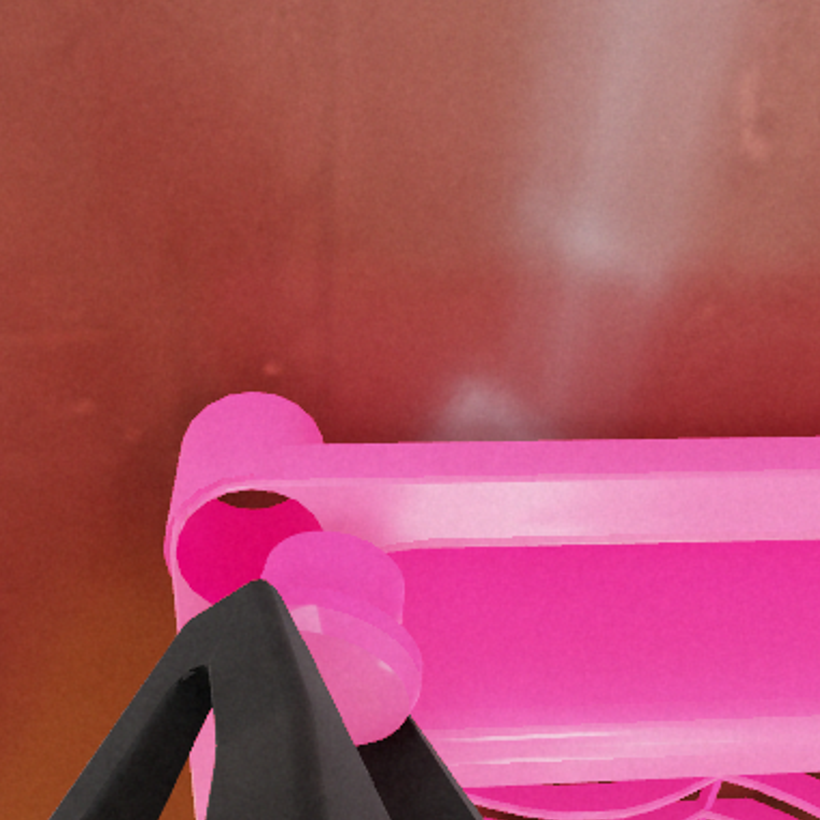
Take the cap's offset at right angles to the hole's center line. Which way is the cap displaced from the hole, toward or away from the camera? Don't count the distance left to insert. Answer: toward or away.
away

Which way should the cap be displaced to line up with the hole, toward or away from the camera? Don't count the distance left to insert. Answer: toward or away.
toward

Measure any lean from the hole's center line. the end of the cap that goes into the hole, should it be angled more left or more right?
left

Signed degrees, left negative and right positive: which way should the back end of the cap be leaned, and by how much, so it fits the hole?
+15°

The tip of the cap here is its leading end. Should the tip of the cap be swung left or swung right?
It should be swung left.

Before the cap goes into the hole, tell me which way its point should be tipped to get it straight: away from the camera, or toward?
Away

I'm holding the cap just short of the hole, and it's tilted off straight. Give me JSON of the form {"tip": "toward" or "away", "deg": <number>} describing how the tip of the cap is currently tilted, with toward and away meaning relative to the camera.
{"tip": "toward", "deg": 11}

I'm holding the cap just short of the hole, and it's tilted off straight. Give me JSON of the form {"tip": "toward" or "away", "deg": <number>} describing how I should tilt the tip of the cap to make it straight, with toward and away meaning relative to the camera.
{"tip": "away", "deg": 11}

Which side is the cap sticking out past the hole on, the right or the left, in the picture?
right

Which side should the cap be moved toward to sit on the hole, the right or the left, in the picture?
left
